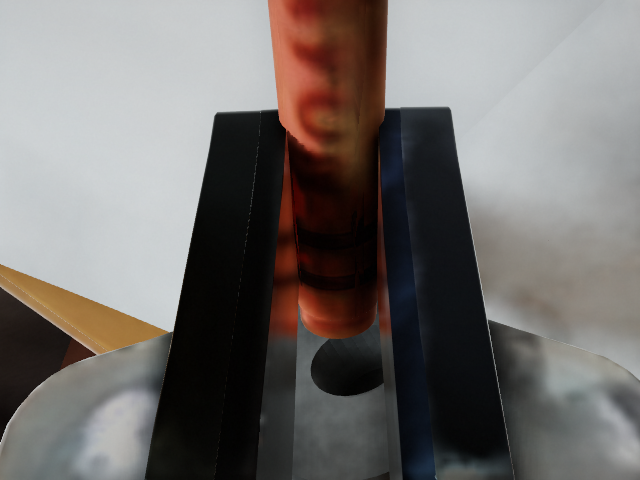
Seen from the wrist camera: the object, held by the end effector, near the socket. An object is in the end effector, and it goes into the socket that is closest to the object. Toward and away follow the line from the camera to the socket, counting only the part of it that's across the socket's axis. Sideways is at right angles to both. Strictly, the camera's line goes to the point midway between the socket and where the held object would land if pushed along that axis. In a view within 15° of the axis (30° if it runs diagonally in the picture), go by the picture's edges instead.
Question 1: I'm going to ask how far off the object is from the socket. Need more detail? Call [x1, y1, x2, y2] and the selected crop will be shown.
[120, 50, 500, 430]
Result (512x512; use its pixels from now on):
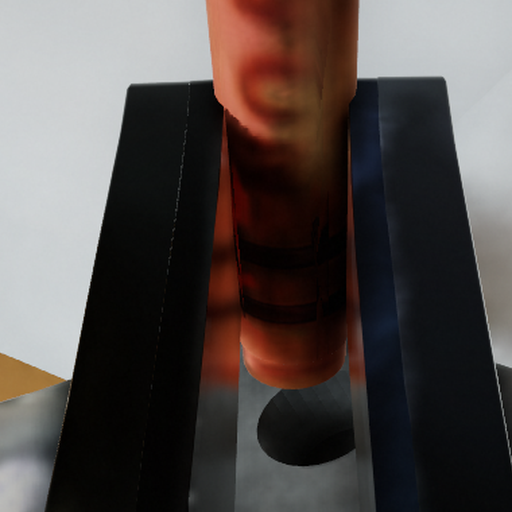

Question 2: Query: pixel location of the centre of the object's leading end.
(294, 359)

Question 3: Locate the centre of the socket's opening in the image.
(318, 416)

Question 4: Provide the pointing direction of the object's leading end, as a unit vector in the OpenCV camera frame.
[0.04, 0.71, 0.70]

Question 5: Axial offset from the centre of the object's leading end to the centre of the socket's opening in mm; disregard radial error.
6 mm

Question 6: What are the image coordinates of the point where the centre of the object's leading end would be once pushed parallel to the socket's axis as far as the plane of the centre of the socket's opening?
(319, 398)

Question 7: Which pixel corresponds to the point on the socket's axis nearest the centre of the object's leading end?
(293, 377)

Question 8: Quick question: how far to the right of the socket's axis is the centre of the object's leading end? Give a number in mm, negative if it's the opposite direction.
+1

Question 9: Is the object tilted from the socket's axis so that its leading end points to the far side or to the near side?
far side

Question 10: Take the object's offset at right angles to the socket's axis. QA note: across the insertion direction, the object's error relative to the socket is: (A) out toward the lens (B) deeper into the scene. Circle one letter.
B

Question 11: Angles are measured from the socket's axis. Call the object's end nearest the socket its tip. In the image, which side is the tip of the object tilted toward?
Left

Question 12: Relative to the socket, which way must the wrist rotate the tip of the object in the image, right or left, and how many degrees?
Right, 19 degrees

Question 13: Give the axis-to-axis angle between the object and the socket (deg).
21
